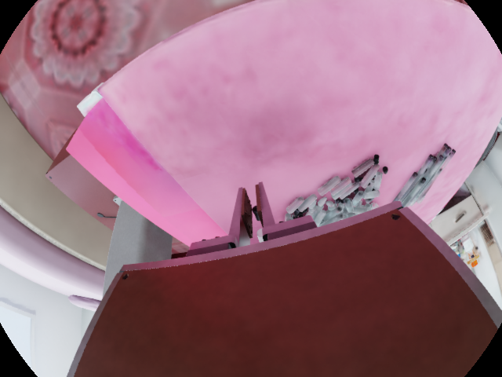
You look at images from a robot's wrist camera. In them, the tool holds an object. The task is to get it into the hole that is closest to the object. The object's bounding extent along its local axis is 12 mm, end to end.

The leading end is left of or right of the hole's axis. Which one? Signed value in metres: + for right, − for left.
0.0022
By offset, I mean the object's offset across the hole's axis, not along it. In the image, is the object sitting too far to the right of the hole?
Yes
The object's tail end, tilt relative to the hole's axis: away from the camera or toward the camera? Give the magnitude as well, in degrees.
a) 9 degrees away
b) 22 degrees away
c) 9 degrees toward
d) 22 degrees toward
b
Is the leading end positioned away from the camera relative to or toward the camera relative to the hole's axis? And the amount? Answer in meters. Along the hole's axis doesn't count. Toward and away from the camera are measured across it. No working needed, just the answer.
away, 0.0027 m
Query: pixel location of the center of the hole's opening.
[261, 233]
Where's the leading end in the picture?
[260, 218]
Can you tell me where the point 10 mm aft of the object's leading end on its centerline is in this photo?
[257, 209]
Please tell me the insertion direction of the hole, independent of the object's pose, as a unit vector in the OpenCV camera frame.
[0.17, 0.63, 0.76]
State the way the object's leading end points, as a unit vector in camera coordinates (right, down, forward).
[0.30, 0.84, 0.46]
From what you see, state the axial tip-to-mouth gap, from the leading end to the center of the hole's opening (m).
0.0231 m
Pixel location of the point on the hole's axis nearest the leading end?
[258, 221]
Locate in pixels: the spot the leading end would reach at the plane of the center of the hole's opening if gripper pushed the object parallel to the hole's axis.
[263, 230]
